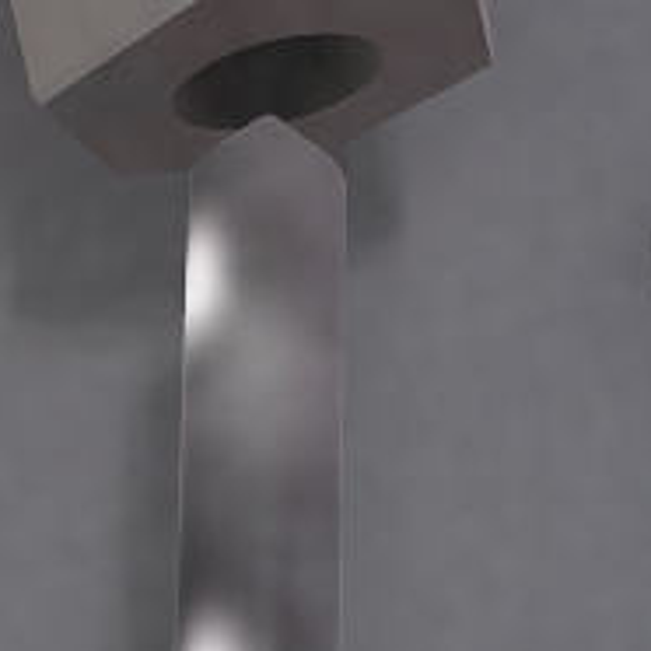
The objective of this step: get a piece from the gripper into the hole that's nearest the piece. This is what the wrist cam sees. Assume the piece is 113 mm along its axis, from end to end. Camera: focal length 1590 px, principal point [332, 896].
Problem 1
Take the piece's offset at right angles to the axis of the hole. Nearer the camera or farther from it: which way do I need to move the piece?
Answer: Farther from it.
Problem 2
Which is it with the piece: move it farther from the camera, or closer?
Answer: Move it farther from the camera, 3.1 mm.
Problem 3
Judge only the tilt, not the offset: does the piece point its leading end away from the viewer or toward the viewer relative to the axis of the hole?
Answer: away
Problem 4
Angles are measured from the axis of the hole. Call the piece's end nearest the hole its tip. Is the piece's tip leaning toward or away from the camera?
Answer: It's leaning away from the camera.
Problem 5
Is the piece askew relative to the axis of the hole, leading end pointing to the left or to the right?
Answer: right
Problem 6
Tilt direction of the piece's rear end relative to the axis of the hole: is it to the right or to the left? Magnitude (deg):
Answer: left, 12.4 degrees
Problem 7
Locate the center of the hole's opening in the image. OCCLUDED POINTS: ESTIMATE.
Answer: [276, 83]
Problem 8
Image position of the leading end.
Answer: [268, 120]
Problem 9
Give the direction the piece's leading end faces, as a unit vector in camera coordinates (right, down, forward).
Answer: [0.02, -0.99, 0.11]
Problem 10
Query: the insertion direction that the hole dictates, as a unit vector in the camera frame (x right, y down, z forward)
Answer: [-0.22, -0.97, -0.12]
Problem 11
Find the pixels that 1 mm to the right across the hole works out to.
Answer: 18.9
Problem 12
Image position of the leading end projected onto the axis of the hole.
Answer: [288, 137]
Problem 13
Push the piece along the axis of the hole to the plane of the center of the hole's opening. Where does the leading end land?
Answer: [257, 64]
